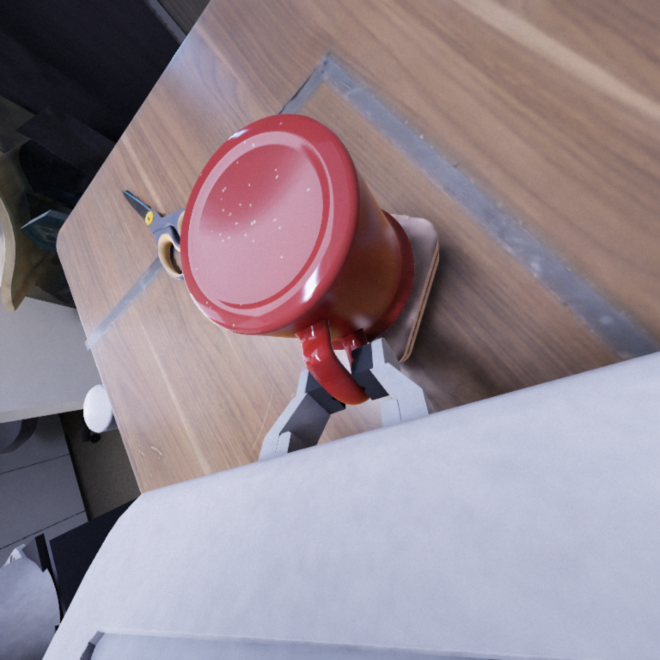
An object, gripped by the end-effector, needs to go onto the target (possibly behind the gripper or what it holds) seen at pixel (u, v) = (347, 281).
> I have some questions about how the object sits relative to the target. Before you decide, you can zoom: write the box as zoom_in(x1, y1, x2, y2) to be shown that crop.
zoom_in(200, 140, 480, 420)
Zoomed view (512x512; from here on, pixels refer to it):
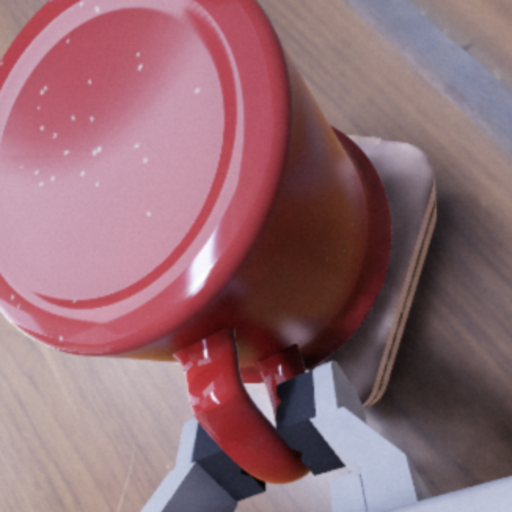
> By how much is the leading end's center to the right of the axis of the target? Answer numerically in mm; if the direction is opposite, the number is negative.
-0.3
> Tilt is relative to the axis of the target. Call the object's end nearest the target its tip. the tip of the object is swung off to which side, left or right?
right
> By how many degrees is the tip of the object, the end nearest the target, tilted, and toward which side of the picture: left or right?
2.4° to the right
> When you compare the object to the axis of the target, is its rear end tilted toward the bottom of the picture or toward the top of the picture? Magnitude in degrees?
0.4° up
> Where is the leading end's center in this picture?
[252, 249]
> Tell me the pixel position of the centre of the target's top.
[268, 258]
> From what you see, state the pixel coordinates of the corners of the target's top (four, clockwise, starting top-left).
[199, 131], [423, 156], [349, 408], [143, 340]
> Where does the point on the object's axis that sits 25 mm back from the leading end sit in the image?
[219, 228]
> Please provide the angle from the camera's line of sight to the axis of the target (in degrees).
23.9
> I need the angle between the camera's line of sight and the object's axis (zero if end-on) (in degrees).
28.2
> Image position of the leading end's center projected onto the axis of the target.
[253, 248]
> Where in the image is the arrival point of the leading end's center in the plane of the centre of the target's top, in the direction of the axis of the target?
[267, 259]
